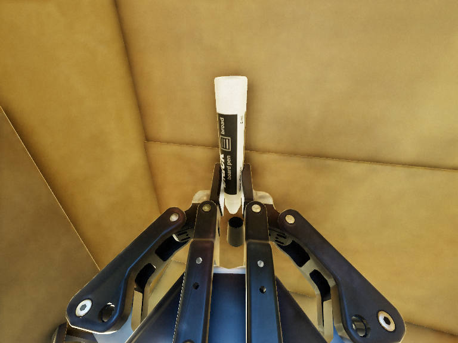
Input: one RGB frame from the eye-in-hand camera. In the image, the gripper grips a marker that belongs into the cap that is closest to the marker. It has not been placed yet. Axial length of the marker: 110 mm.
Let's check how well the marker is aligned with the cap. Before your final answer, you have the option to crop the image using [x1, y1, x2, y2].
[190, 150, 290, 250]
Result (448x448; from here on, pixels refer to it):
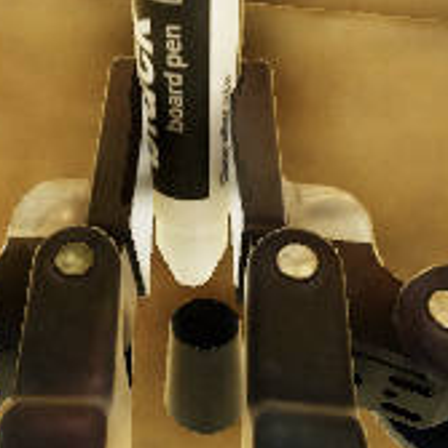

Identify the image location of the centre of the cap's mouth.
(205, 323)

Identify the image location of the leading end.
(192, 270)

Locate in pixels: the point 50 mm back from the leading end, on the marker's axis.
(189, 75)

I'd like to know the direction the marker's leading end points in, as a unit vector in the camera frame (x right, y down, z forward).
[0.03, 0.82, 0.58]

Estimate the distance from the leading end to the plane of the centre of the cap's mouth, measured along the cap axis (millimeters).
12.8 mm

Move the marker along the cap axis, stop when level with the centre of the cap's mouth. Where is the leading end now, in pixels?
(193, 316)

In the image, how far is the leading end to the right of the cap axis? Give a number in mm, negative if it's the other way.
-2.6

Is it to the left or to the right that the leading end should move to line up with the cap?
right

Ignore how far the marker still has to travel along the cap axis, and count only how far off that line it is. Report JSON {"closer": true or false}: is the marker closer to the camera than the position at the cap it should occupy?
{"closer": false}

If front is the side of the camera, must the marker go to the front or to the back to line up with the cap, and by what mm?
To the front, 2.3 mm.

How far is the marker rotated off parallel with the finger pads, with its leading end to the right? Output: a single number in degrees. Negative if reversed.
0

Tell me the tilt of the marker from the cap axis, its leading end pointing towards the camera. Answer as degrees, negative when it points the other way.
-8

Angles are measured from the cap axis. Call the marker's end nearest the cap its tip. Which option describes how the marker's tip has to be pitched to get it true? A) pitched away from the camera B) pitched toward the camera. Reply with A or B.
B
